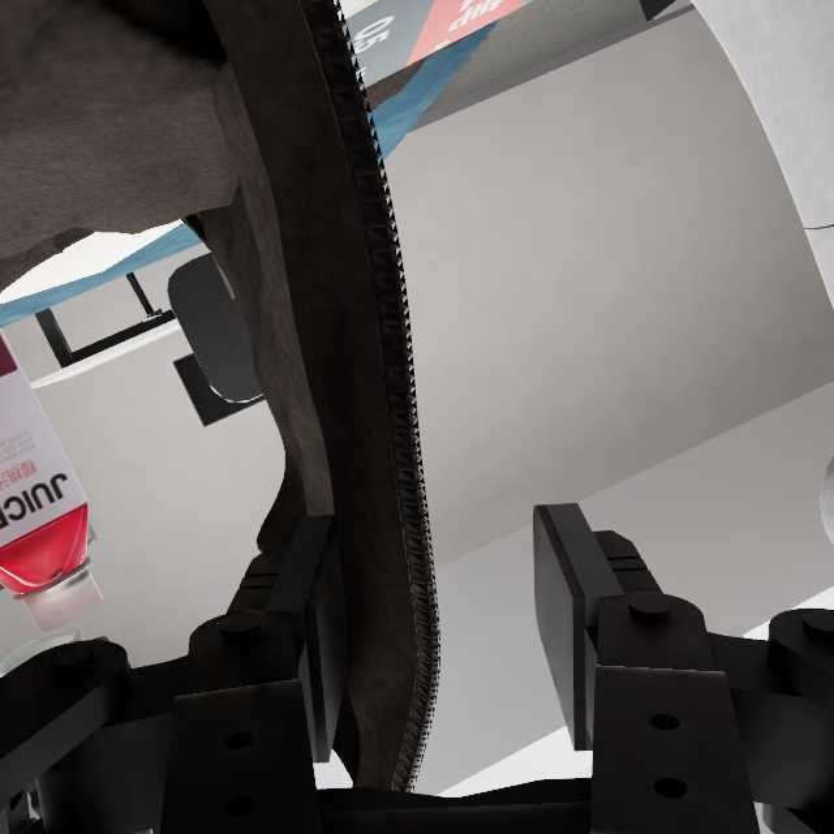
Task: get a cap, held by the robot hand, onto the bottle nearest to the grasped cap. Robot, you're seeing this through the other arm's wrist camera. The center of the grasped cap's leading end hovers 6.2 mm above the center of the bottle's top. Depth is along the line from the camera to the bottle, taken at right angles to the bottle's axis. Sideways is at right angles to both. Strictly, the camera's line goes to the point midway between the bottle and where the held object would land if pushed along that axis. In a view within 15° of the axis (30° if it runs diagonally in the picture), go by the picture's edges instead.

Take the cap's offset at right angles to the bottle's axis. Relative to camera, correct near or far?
Far
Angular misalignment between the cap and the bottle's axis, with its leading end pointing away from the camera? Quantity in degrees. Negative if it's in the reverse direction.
-5.0
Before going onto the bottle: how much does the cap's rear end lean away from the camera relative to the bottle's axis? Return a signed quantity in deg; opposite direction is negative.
5.0
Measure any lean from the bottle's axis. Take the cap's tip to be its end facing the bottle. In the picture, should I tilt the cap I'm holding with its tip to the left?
Yes
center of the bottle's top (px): (70, 614)
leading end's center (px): (39, 649)
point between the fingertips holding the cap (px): (51, 668)
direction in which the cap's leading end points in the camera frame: [-0.31, -0.93, -0.21]
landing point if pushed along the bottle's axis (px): (33, 638)
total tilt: 6.2 degrees
